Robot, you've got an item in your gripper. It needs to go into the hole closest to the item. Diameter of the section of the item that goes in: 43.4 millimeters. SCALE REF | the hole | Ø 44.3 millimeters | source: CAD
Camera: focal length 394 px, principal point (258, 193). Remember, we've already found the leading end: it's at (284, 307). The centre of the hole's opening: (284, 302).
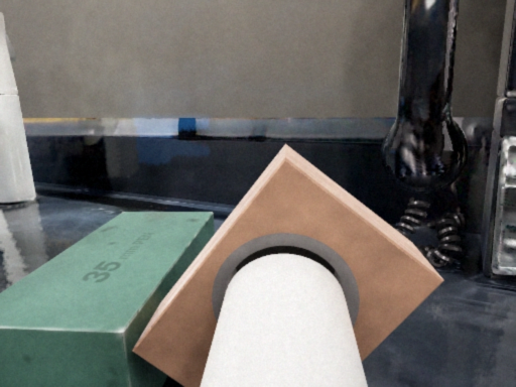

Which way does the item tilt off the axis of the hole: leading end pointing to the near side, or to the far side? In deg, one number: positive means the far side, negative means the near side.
-3

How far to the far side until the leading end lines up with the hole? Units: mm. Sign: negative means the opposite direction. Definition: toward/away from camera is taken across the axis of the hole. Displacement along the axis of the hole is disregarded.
-1

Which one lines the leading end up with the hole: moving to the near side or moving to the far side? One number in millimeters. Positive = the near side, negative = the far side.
1
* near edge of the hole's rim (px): (285, 245)
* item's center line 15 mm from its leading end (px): (284, 334)
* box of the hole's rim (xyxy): [224, 246, 345, 354]
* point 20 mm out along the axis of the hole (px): (284, 335)
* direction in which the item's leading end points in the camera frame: [0.07, -0.30, 0.95]
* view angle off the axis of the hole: 30°
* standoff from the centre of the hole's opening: 2 mm
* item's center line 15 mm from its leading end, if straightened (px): (284, 331)
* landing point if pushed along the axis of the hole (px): (284, 303)
